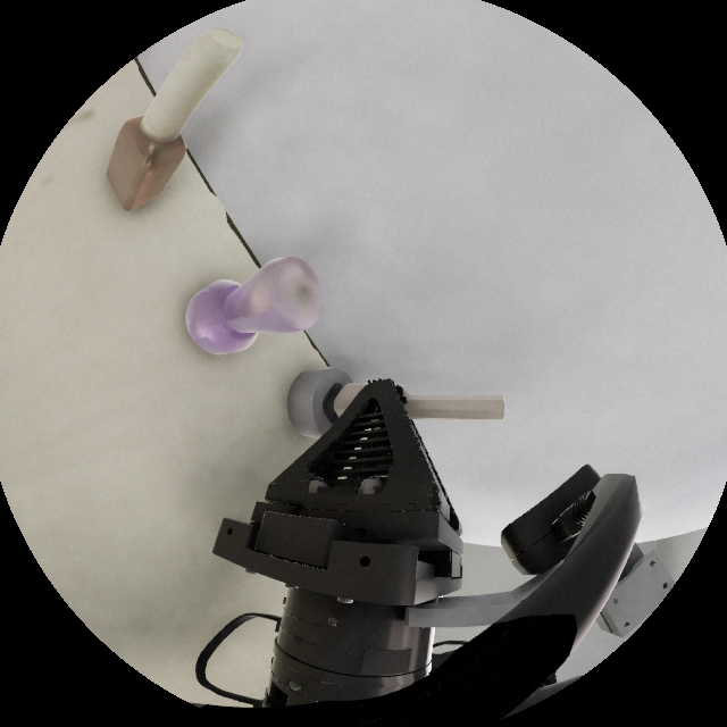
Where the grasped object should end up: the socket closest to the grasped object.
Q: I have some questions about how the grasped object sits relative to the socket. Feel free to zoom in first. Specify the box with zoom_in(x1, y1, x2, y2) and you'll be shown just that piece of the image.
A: zoom_in(270, 300, 460, 490)
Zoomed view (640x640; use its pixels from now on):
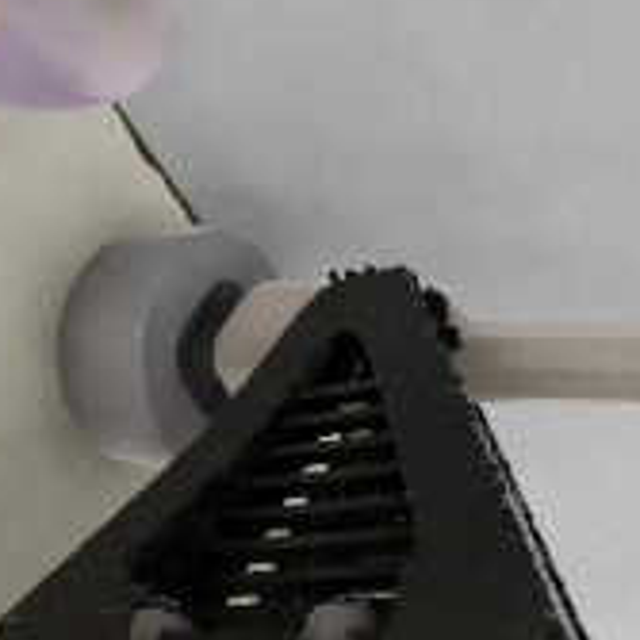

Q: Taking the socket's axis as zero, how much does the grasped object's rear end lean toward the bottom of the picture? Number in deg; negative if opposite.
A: 0

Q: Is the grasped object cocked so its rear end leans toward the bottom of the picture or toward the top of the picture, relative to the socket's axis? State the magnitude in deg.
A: 0 degrees

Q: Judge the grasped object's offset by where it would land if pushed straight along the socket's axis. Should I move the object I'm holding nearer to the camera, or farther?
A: I should move it nearer.

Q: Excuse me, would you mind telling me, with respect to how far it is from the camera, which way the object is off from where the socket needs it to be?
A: Too far from the camera

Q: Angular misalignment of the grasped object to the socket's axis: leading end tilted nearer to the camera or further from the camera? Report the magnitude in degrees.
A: further, 1 degree

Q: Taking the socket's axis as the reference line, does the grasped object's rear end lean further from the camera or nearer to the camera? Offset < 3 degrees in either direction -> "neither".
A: neither
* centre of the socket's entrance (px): [225, 353]
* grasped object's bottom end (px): [252, 353]
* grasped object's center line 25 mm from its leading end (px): [374, 359]
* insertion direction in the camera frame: [-0.84, 0.04, 0.54]
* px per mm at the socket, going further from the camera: 3.4
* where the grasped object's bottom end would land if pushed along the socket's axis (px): [235, 352]
